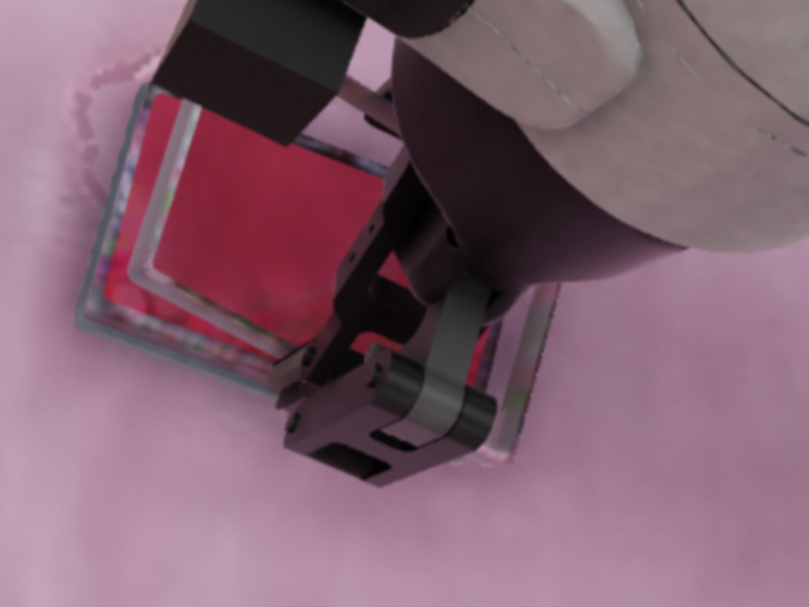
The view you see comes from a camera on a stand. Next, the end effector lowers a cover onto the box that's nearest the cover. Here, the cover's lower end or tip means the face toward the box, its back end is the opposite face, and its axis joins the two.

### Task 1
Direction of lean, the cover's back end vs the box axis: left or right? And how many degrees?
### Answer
Right, 15.0°
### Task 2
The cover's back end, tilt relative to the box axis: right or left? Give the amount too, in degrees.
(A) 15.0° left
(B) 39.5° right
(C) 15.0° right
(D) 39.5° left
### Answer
C
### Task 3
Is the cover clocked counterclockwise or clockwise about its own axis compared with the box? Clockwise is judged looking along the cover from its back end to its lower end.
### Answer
Clockwise
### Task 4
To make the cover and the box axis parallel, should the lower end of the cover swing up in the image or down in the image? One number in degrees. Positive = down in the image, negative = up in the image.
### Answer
5.2
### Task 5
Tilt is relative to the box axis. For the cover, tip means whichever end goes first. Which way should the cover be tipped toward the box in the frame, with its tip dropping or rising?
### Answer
dropping
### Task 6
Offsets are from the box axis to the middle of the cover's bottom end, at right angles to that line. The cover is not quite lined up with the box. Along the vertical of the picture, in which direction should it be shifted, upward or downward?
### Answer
Upward
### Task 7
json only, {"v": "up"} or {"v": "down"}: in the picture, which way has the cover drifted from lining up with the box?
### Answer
{"v": "down"}
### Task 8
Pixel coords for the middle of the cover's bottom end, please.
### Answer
(355, 246)
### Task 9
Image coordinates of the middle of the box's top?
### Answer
(312, 260)
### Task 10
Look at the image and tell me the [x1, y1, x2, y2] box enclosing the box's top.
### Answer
[65, 73, 529, 451]
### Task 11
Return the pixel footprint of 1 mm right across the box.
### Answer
3.3
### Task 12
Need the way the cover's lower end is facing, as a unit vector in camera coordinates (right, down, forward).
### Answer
[-0.53, 0.19, 0.83]
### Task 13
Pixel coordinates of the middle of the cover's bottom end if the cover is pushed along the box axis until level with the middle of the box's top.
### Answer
(333, 268)
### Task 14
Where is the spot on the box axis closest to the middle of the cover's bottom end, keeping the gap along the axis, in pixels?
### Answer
(333, 238)
